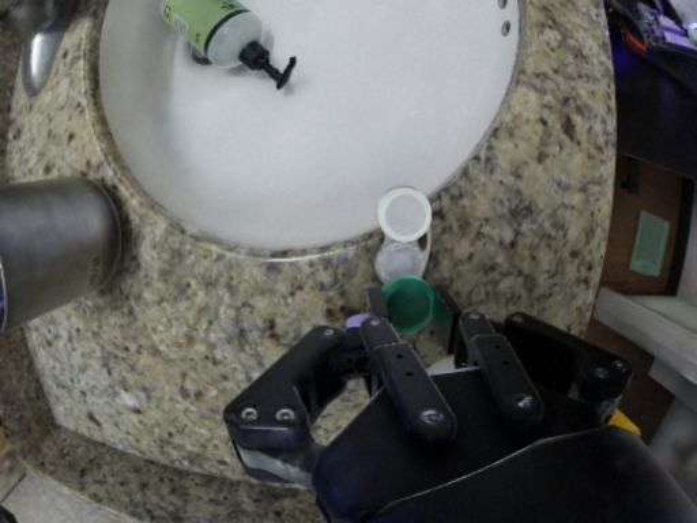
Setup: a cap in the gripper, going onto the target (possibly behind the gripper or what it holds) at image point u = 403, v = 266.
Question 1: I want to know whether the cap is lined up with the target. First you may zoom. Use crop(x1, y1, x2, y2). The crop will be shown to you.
crop(300, 200, 460, 360)
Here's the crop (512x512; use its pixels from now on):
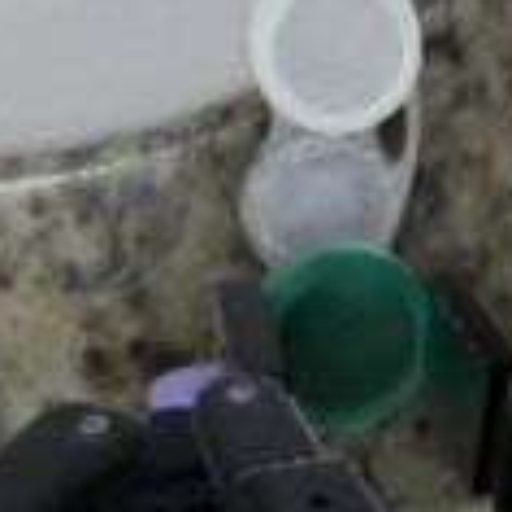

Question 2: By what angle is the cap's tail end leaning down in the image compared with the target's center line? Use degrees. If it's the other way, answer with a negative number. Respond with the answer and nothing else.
0

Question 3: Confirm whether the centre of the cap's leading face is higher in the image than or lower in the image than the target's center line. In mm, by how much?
lower, 14.0 mm

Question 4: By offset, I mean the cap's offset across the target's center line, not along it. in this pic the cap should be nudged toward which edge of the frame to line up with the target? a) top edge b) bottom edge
a

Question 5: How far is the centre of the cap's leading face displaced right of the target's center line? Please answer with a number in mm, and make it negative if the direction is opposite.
-2.2

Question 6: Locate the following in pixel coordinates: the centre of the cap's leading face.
(336, 325)

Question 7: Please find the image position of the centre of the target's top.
(330, 214)

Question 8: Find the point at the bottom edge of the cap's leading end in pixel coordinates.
(330, 408)

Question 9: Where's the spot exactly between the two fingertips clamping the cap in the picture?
(336, 324)

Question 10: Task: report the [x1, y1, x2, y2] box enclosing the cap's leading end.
[246, 237, 423, 408]

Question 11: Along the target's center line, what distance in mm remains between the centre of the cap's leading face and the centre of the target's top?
Unclear at this size: about 9 to 29 mm. A closer look would help.

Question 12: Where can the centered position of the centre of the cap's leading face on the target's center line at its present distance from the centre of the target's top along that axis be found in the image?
(353, 244)

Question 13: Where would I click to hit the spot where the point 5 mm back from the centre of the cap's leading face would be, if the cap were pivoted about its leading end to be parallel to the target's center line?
(341, 335)

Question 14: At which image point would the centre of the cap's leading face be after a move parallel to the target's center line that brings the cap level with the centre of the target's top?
(315, 287)
